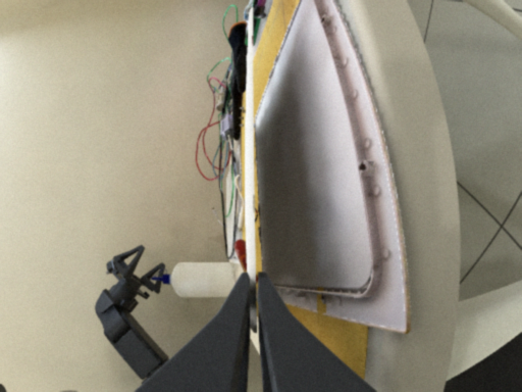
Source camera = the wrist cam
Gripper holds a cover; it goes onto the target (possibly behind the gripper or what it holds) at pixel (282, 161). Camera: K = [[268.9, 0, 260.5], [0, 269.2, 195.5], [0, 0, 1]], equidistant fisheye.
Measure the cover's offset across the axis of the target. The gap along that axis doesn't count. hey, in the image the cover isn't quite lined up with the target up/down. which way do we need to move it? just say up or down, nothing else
up
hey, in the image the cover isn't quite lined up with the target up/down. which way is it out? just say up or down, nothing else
down
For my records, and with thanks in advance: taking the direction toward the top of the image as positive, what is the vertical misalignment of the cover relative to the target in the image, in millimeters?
-18 mm
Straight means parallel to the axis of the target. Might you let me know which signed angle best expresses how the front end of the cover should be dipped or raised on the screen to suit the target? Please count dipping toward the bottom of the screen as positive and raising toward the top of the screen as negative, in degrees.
+1.8°
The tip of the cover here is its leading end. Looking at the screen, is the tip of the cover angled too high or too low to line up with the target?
Too high
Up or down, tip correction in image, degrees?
Down 1.8°
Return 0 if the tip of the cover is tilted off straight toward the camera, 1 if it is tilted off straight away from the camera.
0
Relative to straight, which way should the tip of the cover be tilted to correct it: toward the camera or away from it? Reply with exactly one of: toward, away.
away
